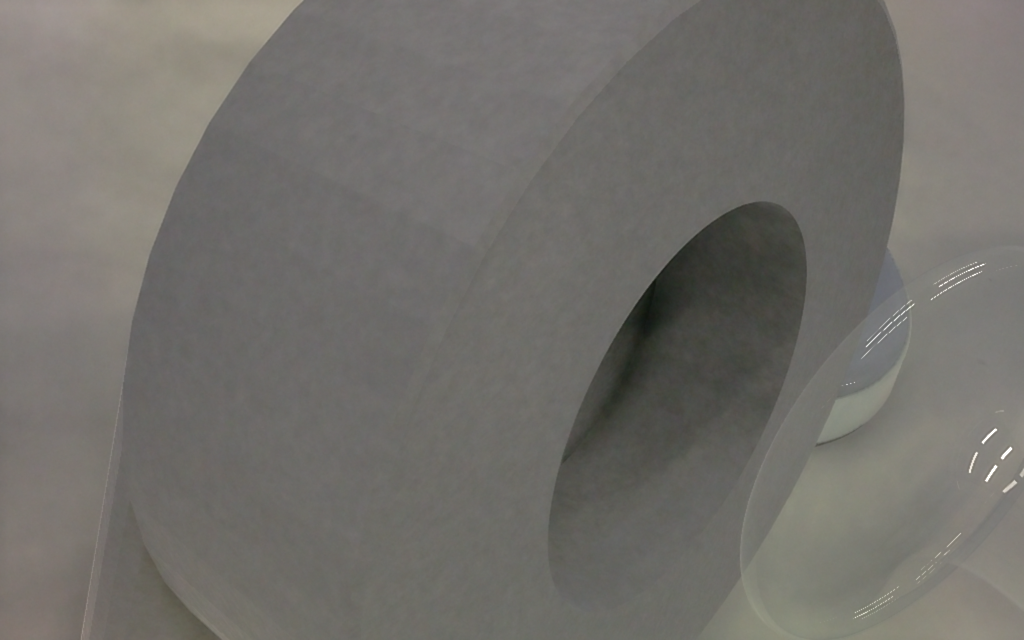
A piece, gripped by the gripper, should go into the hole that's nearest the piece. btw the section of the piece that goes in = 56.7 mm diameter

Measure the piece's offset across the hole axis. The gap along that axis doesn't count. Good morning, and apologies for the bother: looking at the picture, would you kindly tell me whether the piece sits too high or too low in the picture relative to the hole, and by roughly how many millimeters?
Too high, by 8.6 mm

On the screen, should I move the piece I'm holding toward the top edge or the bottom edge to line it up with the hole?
bottom

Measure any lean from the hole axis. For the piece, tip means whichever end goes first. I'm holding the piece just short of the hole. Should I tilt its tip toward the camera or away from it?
Toward the camera.

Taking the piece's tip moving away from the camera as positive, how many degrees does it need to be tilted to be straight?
-14°

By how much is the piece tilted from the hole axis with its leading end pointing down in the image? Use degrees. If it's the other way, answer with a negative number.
-9

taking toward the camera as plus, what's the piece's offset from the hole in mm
-2.7 mm

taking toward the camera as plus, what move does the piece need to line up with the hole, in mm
+2.7 mm

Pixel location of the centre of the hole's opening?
(691, 413)

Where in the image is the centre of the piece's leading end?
(904, 445)

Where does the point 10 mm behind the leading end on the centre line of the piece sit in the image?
(970, 490)

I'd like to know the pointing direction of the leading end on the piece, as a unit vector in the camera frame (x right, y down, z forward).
[-0.53, -0.46, 0.72]

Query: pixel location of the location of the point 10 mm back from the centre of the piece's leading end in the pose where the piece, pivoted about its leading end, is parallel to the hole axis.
(982, 481)

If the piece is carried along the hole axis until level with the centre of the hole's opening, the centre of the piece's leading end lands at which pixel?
(725, 361)
